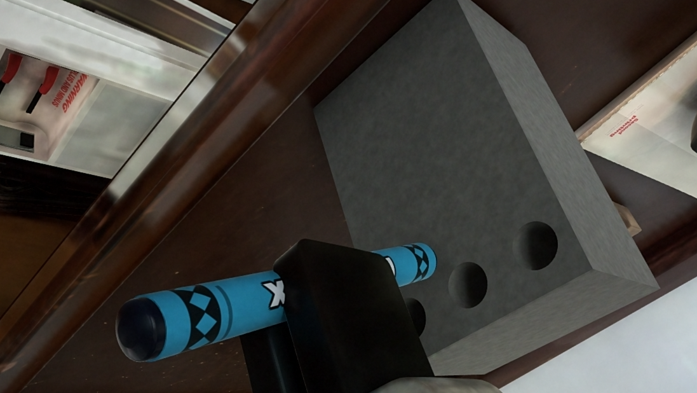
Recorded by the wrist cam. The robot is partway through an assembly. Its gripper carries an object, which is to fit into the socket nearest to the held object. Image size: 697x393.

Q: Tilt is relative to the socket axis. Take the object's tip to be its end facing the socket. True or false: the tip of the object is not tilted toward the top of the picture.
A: False

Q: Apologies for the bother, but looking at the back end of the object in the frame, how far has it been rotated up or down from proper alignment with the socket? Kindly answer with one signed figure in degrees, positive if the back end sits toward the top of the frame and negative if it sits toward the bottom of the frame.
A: -12°

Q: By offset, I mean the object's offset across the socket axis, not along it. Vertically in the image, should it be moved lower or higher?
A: Lower

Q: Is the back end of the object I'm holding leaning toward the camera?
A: Yes.
